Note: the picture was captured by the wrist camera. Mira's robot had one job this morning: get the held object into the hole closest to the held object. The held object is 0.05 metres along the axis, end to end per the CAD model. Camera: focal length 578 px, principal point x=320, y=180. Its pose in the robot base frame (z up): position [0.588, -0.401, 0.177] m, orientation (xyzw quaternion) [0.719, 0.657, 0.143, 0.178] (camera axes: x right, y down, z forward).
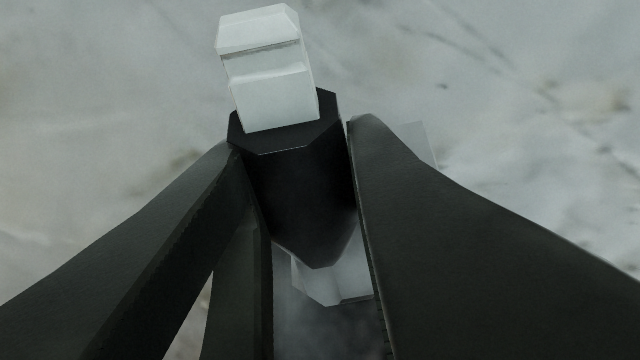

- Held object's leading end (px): x=321, y=250
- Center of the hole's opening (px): x=343, y=257
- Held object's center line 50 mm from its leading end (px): x=251, y=13
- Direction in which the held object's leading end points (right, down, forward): [0.20, 0.74, 0.65]
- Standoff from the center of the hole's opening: 1.3 mm
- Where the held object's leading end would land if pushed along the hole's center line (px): x=323, y=254
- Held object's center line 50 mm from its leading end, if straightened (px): x=248, y=21

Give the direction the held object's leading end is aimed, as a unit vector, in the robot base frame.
[0.96, 0.10, -0.26]

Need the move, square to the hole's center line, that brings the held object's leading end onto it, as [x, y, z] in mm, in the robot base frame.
[0.0, 4.0, 1.5]

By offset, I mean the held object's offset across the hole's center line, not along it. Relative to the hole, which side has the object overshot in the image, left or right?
Left

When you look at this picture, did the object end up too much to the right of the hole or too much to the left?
left

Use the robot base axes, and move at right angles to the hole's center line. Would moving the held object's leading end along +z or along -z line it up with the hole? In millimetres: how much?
+z, 1.5 mm

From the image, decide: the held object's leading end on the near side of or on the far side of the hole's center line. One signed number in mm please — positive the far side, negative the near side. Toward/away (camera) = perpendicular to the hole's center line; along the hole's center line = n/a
2.2

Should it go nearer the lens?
Yes

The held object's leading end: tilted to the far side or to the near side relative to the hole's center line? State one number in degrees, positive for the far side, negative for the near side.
-3

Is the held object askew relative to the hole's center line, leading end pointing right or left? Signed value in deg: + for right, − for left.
-1
